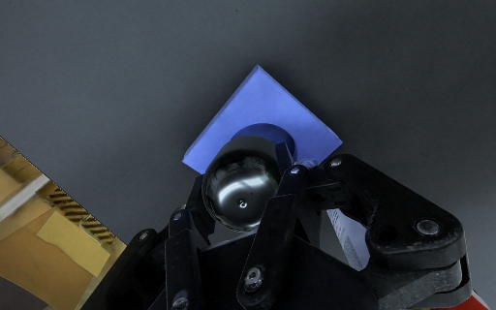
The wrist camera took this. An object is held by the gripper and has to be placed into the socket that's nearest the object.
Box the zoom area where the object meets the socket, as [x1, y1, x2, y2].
[150, 90, 320, 260]
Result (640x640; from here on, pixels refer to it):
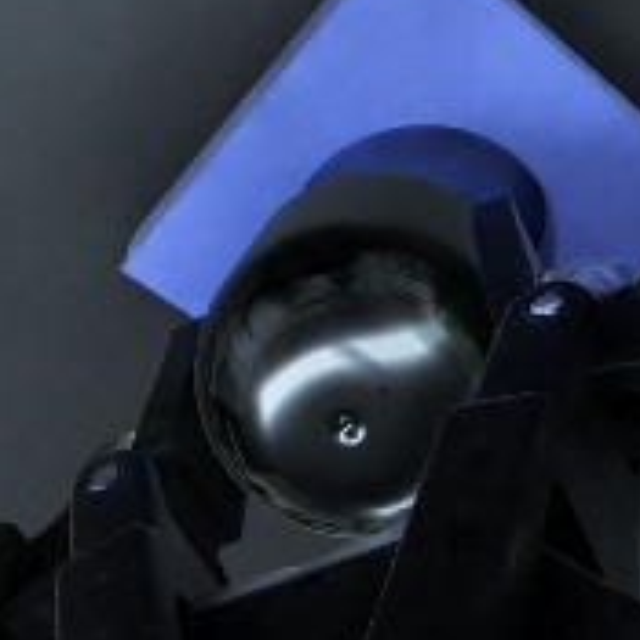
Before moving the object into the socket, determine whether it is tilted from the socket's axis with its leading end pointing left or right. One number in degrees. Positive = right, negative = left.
5
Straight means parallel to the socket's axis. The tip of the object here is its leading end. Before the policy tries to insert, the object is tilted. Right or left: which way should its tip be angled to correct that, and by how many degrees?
Left, 5 degrees
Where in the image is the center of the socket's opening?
[420, 252]
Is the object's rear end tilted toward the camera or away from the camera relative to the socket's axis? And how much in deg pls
toward, 13°
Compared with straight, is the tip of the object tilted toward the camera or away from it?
The tip is tilted 13° away from the camera.
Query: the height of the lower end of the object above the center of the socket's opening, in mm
11 mm
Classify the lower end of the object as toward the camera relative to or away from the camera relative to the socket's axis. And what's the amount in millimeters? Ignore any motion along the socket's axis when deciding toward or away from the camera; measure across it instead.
away, 4 mm
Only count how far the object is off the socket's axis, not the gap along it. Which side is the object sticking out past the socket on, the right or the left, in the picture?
left
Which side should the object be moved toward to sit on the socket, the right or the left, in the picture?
right
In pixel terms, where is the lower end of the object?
[377, 305]
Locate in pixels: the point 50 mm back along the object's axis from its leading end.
[349, 419]
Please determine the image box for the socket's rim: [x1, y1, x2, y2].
[285, 125, 556, 364]
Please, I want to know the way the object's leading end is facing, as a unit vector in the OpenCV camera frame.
[0.09, -0.27, 0.96]
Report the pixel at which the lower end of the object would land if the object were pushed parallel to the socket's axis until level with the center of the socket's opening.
[376, 275]
